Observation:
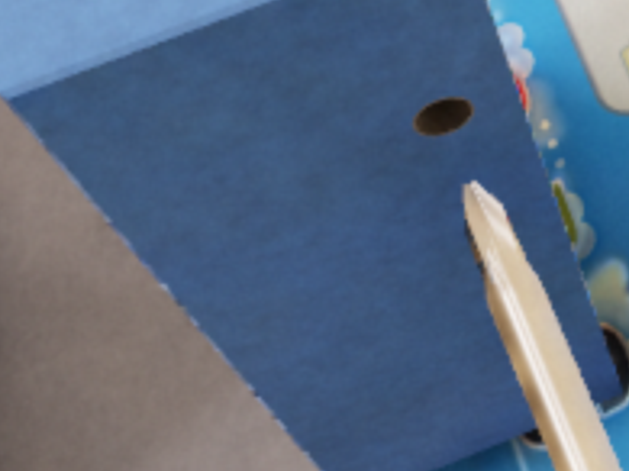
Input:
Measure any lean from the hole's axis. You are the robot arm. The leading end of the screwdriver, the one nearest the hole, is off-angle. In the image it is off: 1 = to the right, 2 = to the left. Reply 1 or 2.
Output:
2
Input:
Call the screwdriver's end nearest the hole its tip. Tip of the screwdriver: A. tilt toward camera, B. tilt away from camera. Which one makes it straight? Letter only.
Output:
B
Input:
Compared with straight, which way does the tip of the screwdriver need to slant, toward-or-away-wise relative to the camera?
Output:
Away from the camera
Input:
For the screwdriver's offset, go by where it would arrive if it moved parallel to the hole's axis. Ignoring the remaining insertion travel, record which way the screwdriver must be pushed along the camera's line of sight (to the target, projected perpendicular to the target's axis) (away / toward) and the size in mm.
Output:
Away, 4.4 mm
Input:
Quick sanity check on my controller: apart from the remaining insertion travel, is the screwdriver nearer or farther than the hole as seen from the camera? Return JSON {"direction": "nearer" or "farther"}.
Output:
{"direction": "nearer"}
